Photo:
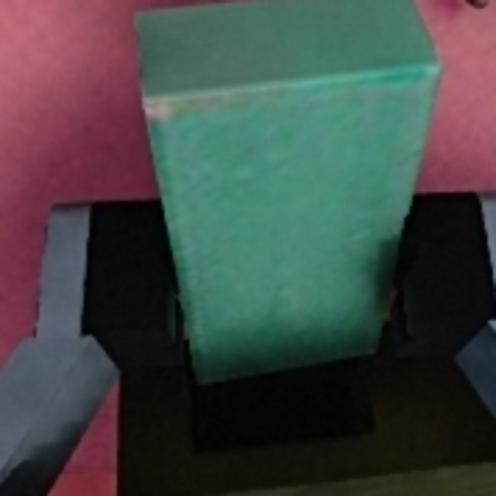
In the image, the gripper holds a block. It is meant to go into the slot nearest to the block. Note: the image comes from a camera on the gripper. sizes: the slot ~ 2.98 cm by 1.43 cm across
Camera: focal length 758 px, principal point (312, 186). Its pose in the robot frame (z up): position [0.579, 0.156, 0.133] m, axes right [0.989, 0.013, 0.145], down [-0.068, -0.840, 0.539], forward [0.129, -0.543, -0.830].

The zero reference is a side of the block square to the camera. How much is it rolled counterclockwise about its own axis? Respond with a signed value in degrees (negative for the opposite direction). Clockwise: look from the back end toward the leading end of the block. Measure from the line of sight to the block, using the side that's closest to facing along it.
11
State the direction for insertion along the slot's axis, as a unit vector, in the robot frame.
[0.00, -0.94, -0.35]
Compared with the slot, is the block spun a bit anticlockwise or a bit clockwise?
anticlockwise
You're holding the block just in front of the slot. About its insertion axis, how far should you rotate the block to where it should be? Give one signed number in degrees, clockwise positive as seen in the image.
+4°
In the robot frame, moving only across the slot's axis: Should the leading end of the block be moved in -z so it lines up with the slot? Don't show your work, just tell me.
no
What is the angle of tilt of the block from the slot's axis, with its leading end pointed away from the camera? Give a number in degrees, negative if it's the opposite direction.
-1
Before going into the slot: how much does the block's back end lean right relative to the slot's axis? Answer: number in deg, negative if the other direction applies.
-1
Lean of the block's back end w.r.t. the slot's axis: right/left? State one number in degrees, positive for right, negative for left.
-1
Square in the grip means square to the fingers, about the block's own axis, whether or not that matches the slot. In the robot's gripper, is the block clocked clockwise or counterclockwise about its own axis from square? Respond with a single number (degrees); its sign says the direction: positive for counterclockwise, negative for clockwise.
8
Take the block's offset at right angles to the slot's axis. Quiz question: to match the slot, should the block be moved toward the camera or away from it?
Toward it
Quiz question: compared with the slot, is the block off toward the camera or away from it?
Away from it
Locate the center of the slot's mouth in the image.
(278, 398)
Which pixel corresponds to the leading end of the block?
(281, 333)
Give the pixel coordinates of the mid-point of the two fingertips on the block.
(285, 204)
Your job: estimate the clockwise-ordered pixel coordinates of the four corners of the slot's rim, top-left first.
(184, 366), (361, 349), (376, 432), (187, 453)
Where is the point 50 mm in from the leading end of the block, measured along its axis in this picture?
(284, 120)
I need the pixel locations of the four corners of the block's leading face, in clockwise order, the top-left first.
(187, 312), (357, 284), (377, 355), (197, 387)
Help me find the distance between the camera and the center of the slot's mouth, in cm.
12.8 cm
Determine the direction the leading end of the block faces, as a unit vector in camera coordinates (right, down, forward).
[-0.04, 0.62, 0.78]
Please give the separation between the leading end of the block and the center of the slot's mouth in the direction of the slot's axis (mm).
6.6 mm
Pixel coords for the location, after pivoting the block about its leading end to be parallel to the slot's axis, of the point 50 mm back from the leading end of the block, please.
(295, 129)
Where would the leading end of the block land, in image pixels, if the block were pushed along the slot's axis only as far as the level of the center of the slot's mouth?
(280, 350)
